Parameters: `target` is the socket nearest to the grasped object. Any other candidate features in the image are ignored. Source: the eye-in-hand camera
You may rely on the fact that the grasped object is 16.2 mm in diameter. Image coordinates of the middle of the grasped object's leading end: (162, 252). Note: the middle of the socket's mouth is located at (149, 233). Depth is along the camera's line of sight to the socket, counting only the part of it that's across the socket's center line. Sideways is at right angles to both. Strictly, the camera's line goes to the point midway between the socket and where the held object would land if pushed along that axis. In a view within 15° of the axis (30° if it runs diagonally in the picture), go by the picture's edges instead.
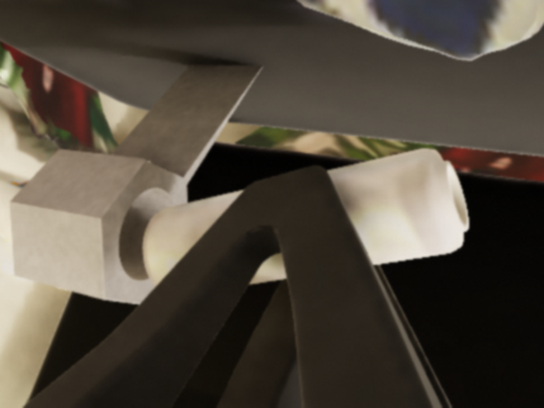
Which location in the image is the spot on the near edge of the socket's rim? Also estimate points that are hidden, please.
(121, 227)
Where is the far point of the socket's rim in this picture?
(175, 238)
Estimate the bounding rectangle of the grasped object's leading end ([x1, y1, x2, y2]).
[137, 214, 184, 292]
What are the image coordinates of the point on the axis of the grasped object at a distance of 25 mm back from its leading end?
(273, 230)
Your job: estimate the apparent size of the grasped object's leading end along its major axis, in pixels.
78
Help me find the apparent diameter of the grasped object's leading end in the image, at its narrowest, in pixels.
47
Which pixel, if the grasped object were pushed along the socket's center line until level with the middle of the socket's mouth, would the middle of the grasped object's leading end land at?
(132, 246)
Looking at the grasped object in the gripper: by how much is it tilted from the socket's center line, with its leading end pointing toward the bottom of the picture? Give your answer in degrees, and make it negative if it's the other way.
17.1
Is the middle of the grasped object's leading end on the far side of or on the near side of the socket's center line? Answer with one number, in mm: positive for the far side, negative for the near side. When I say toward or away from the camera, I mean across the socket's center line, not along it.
-4
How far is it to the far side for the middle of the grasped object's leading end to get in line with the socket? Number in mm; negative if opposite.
4
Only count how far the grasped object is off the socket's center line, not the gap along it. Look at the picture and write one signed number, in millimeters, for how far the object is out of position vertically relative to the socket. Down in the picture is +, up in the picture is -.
+3 mm
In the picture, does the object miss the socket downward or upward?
It misses downward in the picture.
